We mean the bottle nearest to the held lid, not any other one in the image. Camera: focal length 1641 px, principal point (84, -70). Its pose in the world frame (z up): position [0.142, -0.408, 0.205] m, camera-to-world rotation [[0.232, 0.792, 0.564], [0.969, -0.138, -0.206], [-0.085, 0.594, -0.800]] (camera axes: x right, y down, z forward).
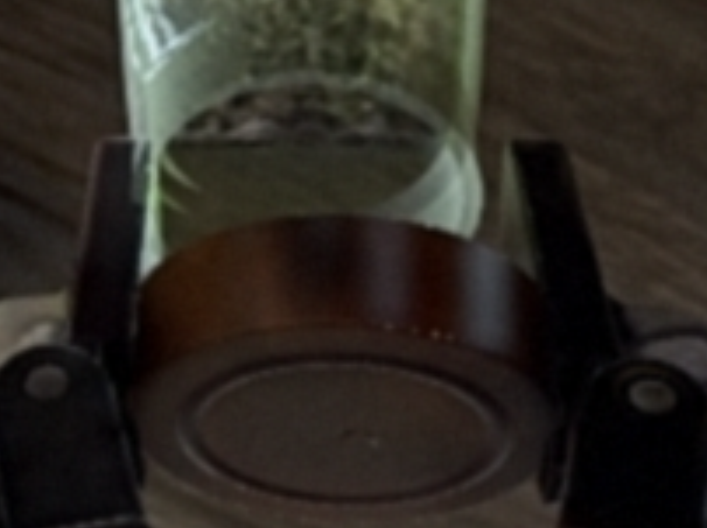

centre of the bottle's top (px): (304, 201)
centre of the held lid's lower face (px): (338, 328)
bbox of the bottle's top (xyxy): [132, 72, 482, 317]
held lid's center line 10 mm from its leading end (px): (341, 415)
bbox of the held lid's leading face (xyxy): [131, 212, 554, 425]
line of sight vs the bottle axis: 46 deg
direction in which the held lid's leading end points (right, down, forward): [0.08, -0.73, 0.68]
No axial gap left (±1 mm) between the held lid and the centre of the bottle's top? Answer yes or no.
no
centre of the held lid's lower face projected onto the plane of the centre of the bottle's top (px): (334, 249)
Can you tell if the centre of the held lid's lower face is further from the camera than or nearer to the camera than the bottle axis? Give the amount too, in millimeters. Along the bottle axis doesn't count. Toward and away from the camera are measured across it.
8 mm further
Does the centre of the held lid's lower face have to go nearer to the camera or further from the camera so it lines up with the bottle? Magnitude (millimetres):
8 mm nearer
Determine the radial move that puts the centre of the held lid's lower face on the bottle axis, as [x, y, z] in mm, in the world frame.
[-8.1, -2.1, 0.0]
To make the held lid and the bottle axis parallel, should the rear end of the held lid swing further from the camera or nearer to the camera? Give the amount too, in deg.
10 deg nearer
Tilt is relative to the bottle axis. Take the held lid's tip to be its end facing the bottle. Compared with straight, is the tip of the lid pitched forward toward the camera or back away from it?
The tip is pitched forward toward the camera.
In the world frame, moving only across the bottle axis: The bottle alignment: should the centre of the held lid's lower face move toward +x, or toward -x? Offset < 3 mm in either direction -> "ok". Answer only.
-x
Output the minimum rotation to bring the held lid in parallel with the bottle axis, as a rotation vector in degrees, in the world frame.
[-2, -10, 0]
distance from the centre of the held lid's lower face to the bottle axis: 8 mm
